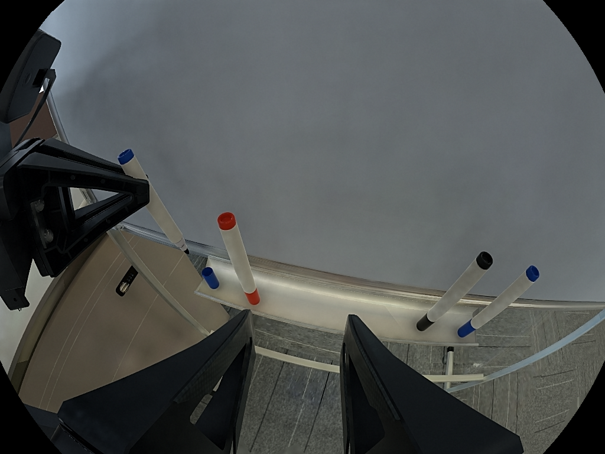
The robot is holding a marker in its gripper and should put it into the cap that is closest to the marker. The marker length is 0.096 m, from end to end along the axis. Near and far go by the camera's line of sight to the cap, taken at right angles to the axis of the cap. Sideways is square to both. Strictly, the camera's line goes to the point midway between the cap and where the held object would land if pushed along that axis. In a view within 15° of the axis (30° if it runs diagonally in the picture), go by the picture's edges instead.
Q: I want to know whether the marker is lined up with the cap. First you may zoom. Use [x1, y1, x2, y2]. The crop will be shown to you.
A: [130, 220, 230, 320]
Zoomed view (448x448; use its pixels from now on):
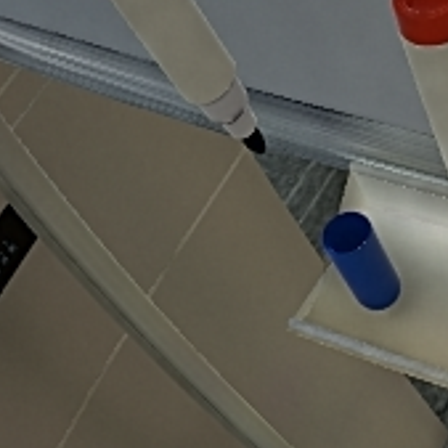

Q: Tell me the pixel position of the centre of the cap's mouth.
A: (346, 233)

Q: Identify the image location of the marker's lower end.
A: (263, 152)

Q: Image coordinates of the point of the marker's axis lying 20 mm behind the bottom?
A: (210, 81)

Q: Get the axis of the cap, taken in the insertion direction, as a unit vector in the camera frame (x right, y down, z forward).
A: [0.01, 0.69, 0.73]

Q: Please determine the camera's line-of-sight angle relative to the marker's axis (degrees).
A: 48

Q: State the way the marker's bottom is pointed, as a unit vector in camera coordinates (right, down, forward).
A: [0.11, 0.67, 0.74]

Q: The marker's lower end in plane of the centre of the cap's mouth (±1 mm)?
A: no

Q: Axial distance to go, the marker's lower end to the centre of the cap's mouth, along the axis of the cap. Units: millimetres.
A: 22.7 mm

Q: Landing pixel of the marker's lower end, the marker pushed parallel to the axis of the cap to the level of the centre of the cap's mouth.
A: (306, 221)

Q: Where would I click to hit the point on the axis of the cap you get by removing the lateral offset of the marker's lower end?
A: (305, 163)

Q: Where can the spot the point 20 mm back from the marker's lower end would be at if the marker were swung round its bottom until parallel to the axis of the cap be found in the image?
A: (220, 79)

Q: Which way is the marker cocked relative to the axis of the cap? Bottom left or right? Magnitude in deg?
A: 5 deg right

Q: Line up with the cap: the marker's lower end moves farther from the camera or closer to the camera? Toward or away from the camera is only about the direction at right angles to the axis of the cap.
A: closer
